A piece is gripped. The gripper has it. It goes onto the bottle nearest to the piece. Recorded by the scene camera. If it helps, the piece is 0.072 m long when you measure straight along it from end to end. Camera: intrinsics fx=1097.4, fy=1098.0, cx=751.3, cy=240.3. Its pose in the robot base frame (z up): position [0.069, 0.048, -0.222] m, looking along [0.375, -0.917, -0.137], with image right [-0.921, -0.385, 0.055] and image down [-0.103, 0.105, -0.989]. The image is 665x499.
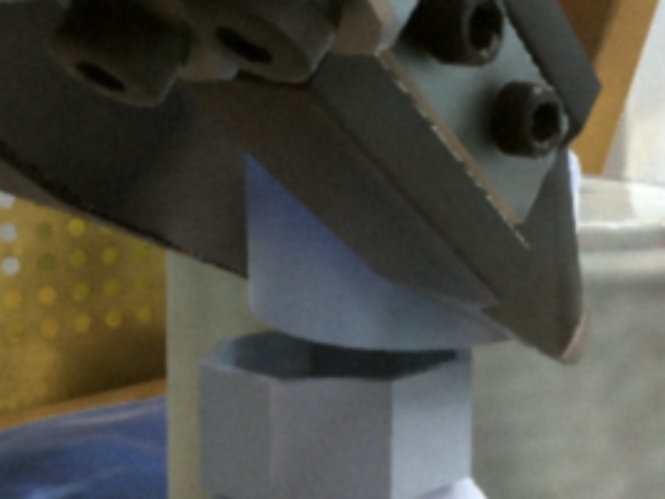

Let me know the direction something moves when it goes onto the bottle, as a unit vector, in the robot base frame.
[0.00, 0.00, -1.00]
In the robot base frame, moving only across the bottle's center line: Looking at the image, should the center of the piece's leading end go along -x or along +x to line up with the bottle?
+x
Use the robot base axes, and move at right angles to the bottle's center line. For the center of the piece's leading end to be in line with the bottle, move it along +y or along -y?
+y
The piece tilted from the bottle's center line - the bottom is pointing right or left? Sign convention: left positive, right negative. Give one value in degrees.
0
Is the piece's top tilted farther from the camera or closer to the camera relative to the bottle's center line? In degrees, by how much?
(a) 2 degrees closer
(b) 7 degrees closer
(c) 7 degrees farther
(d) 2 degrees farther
b
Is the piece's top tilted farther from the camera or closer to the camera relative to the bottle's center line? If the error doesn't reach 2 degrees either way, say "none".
Closer
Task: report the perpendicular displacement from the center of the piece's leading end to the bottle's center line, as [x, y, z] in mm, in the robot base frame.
[4.2, 6.1, 0.0]
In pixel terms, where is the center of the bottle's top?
(344, 349)
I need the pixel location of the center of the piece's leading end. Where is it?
(417, 295)
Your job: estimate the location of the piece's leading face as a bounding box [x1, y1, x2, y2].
[249, 252, 573, 350]
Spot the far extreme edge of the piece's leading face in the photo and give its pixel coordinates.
(414, 252)
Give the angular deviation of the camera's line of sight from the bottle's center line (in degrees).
76
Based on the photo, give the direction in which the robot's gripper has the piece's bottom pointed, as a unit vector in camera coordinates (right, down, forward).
[-0.09, 0.96, 0.26]
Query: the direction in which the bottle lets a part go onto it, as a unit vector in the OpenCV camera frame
[-0.05, 0.99, 0.14]
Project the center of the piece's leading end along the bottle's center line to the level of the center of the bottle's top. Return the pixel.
(417, 343)
